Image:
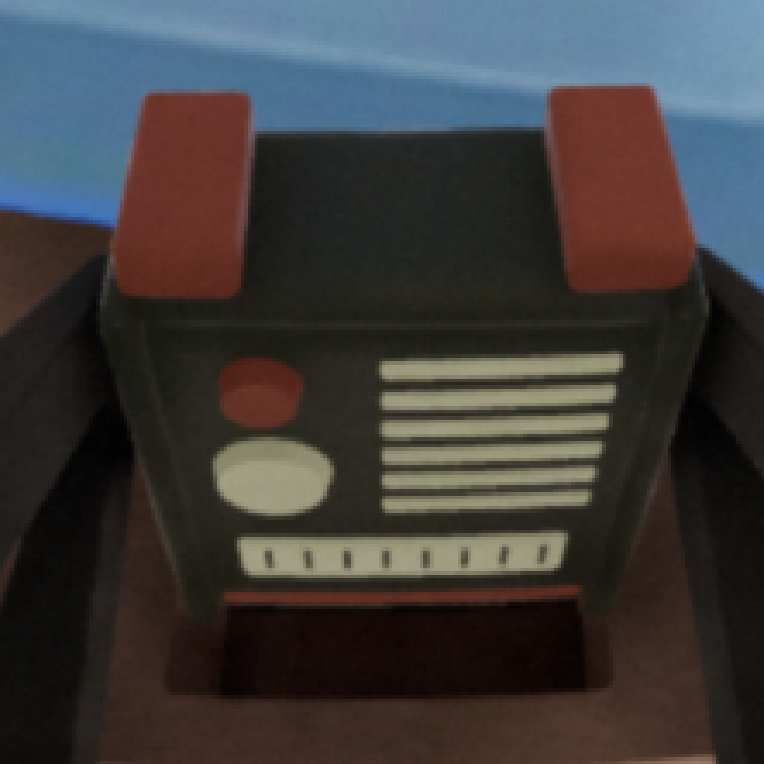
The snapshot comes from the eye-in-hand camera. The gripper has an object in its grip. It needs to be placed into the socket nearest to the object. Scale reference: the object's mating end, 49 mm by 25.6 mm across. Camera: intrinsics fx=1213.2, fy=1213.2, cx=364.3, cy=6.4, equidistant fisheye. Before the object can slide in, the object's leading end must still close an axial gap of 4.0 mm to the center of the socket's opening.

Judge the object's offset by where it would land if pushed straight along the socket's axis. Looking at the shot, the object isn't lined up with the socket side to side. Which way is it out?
Right
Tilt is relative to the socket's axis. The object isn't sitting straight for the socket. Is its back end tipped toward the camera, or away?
Toward
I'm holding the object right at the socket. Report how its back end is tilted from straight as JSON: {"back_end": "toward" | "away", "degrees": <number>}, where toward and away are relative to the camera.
{"back_end": "toward", "degrees": 4}
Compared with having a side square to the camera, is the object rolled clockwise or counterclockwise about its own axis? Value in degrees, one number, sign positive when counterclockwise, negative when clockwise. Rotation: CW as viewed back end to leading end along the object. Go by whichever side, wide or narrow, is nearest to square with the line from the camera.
1
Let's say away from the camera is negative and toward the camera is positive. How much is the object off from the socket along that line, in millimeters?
-5 mm
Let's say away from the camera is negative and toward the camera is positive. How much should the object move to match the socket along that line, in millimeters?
+5 mm
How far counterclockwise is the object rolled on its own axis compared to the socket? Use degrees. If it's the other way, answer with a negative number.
1
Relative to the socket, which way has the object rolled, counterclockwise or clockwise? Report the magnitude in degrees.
counterclockwise, 1 degree
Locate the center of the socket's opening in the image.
(387, 595)
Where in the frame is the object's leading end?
(399, 539)
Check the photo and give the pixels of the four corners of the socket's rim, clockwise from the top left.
(190, 501), (592, 491), (614, 688), (162, 694)
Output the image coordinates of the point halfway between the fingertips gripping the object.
(400, 302)
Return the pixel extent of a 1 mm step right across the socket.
8.3
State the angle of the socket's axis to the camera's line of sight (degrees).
30 degrees
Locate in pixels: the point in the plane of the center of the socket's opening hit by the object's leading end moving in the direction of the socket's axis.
(401, 556)
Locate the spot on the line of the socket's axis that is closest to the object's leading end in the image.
(385, 579)
